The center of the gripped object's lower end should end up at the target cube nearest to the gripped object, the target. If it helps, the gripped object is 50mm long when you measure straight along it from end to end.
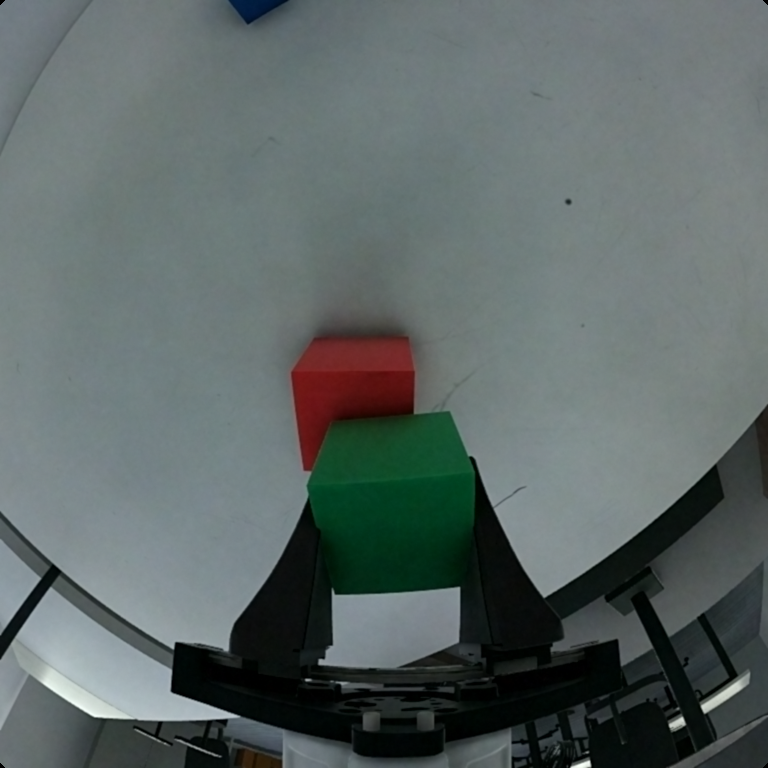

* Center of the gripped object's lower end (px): (395, 468)
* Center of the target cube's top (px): (354, 425)
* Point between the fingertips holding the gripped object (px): (397, 477)
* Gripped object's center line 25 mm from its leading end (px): (396, 500)
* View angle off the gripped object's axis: 30°
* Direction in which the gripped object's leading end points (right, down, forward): [0.02, -0.29, 0.96]
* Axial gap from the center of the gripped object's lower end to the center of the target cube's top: 0.0039 m
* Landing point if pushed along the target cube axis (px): (395, 462)
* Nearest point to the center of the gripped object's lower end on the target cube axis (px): (353, 430)
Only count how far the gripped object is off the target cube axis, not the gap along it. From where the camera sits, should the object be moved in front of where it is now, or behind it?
in front
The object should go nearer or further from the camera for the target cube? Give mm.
Nearer, 17.6 mm.
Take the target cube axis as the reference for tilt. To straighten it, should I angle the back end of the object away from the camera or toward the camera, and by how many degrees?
Away from the camera, 6 degrees
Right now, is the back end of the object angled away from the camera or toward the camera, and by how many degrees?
Toward the camera, 6 degrees
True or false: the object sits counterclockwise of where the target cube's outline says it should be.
True.
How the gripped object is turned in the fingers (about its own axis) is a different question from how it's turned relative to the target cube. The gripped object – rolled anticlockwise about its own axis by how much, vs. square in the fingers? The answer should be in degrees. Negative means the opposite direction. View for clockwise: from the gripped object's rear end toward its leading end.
5
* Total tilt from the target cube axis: 6°
